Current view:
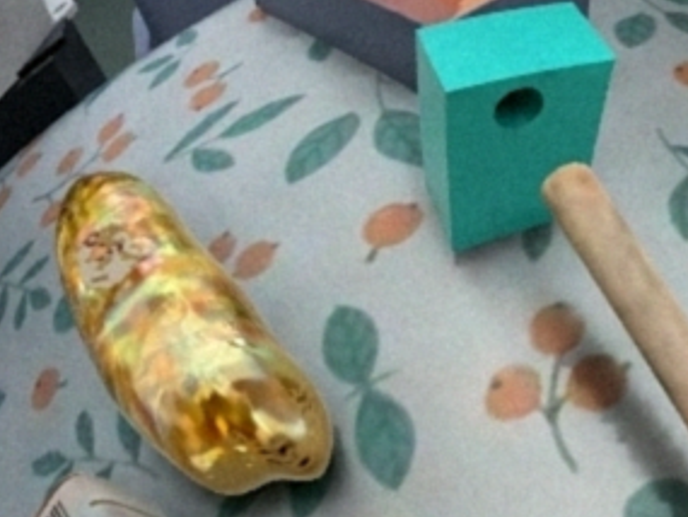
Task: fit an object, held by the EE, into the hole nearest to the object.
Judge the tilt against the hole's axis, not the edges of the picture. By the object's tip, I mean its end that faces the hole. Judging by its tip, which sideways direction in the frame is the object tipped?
Left

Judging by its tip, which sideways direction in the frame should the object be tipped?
Right

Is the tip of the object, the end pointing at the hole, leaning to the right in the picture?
No

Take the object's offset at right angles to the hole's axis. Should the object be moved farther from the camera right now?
Yes

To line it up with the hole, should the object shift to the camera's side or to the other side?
the other side

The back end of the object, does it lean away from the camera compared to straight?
Yes

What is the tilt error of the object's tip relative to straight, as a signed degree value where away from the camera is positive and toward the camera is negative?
-14°

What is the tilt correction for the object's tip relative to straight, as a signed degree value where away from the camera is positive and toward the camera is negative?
+14°
